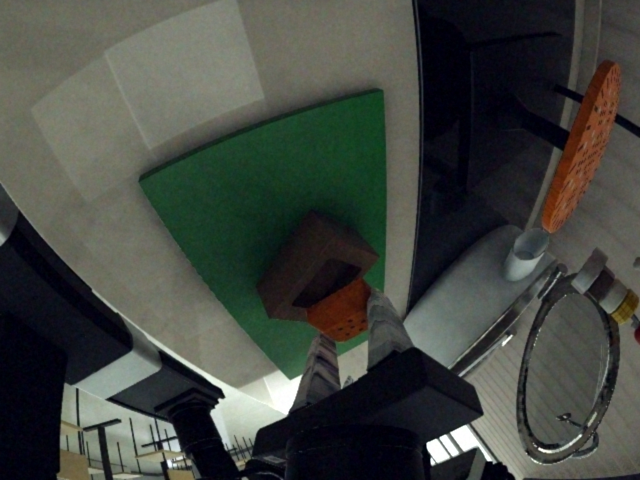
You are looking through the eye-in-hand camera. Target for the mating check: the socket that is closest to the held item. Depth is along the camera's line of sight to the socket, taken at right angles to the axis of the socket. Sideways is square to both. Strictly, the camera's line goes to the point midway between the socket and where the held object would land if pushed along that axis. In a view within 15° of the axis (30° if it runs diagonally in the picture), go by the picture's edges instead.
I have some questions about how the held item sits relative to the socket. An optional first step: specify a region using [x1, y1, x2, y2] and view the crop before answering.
[290, 210, 450, 370]
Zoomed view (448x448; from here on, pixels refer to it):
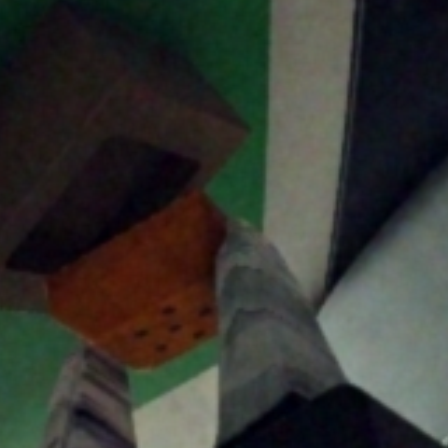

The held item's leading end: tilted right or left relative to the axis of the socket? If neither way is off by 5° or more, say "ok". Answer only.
right

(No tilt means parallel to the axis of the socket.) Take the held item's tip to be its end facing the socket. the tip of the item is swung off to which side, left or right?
right

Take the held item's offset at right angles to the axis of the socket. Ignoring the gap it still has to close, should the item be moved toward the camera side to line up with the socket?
Yes

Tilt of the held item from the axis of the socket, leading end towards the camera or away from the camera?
away

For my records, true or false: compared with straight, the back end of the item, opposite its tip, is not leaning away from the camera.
True

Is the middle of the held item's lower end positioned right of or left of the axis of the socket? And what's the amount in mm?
right, 3.3 mm

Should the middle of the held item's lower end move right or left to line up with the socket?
left

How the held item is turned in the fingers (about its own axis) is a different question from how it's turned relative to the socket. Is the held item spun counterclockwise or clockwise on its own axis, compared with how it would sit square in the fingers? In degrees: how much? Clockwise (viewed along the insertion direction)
clockwise, 15°

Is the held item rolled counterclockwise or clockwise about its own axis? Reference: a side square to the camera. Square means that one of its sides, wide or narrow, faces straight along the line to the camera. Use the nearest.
counterclockwise

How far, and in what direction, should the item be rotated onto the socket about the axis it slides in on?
17 degrees counterclockwise

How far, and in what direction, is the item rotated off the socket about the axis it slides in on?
17 degrees clockwise

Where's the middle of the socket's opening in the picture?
(105, 215)

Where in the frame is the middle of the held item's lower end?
(154, 264)

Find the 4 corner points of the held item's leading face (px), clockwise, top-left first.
(40, 275), (197, 183), (258, 251), (117, 330)

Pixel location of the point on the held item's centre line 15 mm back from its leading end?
(170, 314)

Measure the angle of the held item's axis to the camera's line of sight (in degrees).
54°

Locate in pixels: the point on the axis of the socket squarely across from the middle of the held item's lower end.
(135, 261)

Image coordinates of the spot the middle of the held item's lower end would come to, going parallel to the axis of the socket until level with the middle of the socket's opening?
(124, 220)
